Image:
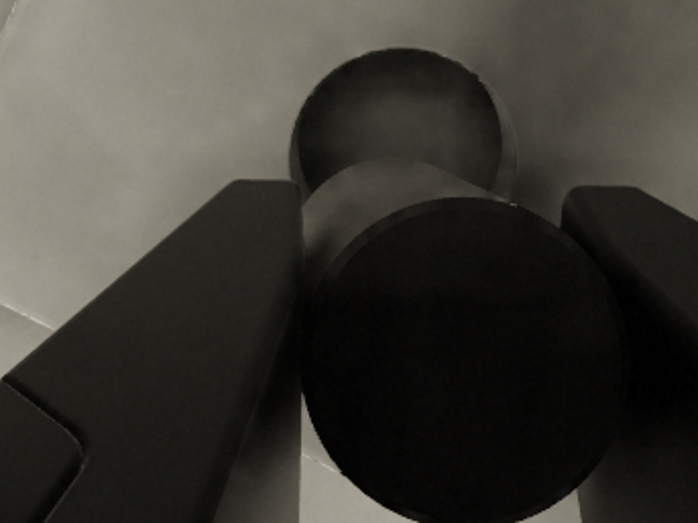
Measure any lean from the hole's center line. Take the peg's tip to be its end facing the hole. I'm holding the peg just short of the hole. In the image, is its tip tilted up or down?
Down

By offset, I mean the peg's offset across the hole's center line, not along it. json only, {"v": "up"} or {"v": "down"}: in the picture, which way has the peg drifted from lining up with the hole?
{"v": "down"}

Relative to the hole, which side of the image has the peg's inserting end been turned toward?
Left

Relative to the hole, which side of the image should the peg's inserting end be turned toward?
Right

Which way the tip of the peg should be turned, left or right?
It should be turned to the right.

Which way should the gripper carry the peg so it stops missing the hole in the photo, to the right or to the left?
It should carry it to the right.

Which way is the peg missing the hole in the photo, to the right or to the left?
It's missing it to the left.
